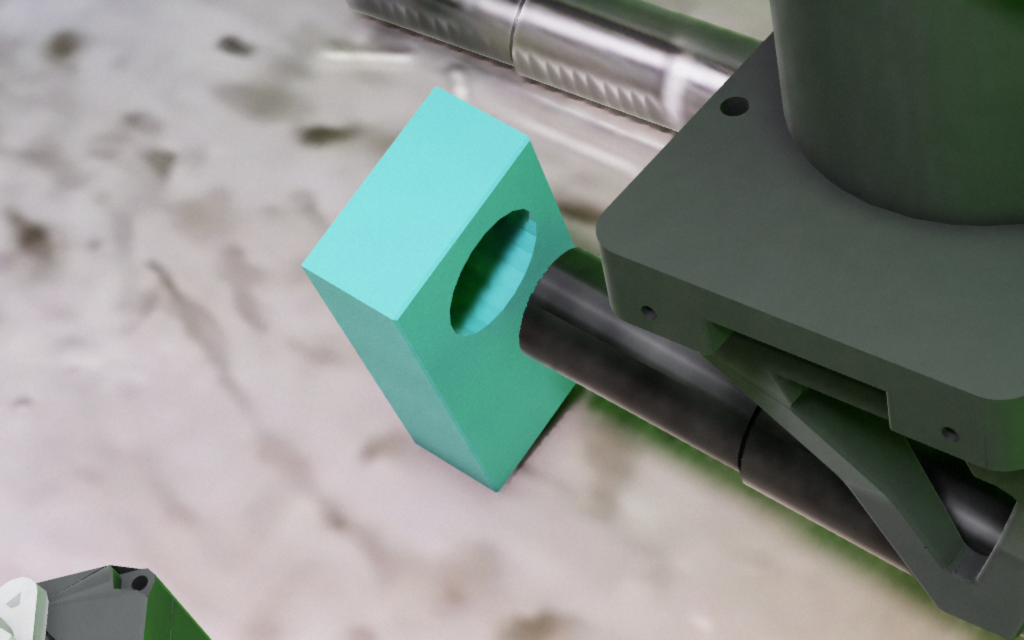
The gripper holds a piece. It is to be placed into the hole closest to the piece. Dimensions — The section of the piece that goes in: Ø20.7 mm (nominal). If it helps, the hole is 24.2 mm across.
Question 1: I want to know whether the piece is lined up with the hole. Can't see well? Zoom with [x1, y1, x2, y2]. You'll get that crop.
[400, 90, 830, 520]
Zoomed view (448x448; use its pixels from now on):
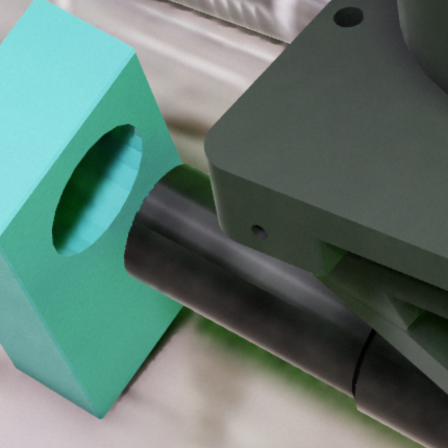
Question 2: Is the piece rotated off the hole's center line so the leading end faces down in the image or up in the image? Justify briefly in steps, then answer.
Leading end at x=157, y=218
30 mm back along its center line: x=309, y=300
If it were straight, that would be at x=306, y=304
The difference has a component of 4.9 px up in the image
At about 6.2 px/mm, that's 4.9 / 6.2 = 0.8 mm
Its back end leans asin(0.8 / 30) = 2° that way, so its leading end points down in the image
Final answer: Down
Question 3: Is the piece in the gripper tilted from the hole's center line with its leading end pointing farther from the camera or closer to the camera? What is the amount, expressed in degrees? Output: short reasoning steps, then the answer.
If it were straight, the piece would be seen about 67° from end-on
It's seen about 68° from end-on
Its back end leans 68 - 67 = 1° farther from the camera, so its leading end points closer to the camera
Final answer: 1 degree closer
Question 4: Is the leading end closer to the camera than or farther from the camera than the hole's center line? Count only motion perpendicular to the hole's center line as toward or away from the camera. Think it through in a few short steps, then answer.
Leading end at x=157, y=218, hole at x=97, y=190
Gap along the axis ≈ 8.8 mm
Pushed straight in, it lands at x=115, y=194
Its miss has a component of 16.9 px farther from the camera
Scale that way ≈ 2.44 px/mm
Offset = 16.9 / 2.44 = 6.9 mm
Final answer: Farther
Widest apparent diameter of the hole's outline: 148 px
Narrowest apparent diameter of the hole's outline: 60 px
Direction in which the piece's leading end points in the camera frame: [-0.81, -0.44, 0.39]
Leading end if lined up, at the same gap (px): x=140, y=215
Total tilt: 2 degrees
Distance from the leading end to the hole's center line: 7.0 mm
